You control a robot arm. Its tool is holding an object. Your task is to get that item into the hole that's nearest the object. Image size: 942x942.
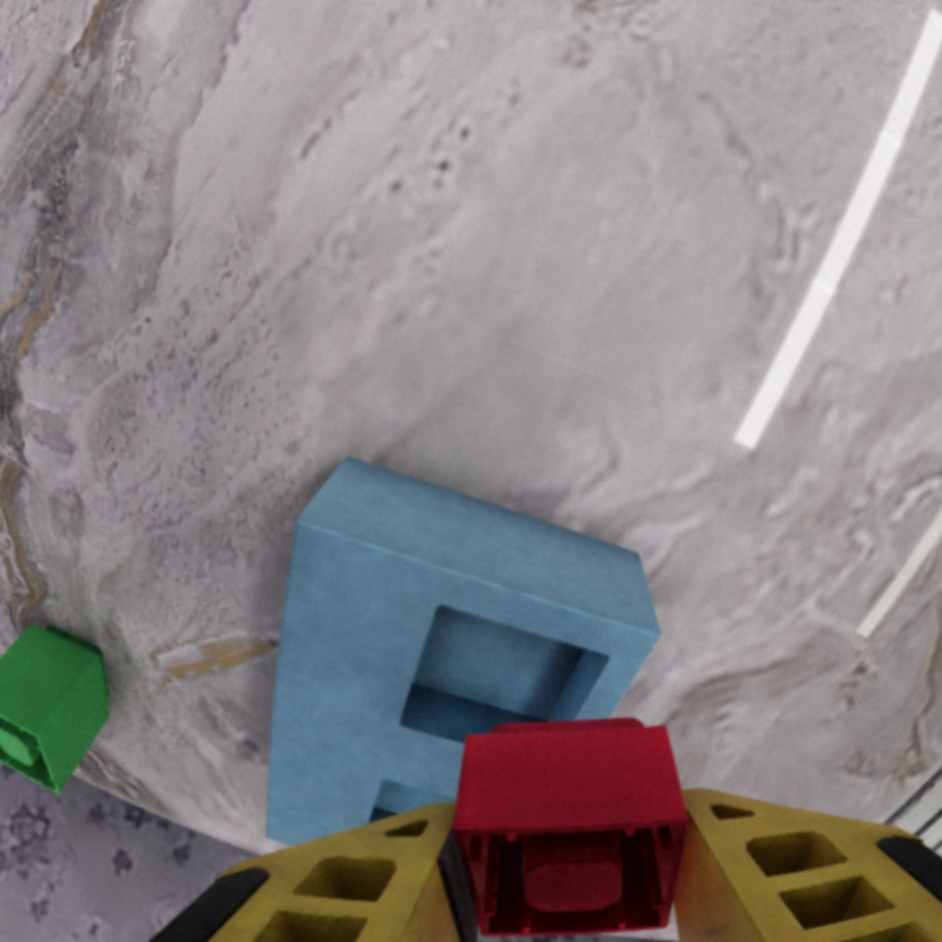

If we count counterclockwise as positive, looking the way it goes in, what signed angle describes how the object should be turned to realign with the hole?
-24.2°
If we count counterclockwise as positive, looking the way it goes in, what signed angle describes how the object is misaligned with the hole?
24.2°
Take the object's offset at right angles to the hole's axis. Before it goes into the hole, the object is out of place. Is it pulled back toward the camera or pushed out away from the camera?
Pulled back
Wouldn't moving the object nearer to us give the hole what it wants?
No
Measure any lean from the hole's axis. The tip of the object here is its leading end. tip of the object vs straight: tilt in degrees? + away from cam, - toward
+4.1°
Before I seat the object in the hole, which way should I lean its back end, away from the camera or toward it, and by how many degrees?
Away from the camera, by 4.1 degrees.
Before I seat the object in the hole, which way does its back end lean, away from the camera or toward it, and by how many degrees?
Toward the camera, by 4.1 degrees.
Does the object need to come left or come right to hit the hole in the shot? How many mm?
Left, 13.8 mm
